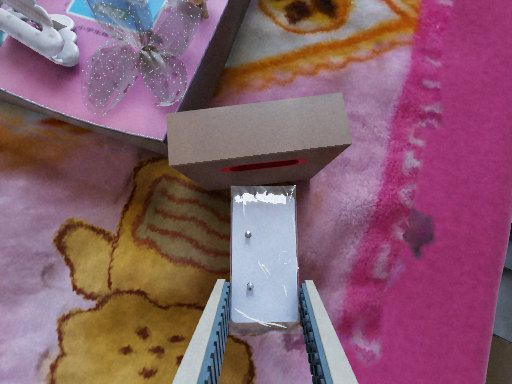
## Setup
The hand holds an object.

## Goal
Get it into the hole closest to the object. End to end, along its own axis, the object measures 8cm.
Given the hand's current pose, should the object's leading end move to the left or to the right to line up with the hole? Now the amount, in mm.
right, 2.2 mm

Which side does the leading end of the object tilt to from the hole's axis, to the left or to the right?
right

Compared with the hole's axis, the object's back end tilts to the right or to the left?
left
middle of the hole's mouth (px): (264,165)
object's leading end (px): (263,185)
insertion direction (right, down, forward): [-0.12, -0.98, 0.16]
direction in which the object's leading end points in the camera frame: [0.00, -0.99, 0.14]
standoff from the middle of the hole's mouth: 11.3 mm
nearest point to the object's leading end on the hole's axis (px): (266,184)
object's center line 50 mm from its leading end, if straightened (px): (275,274)
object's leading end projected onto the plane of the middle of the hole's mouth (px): (260,166)
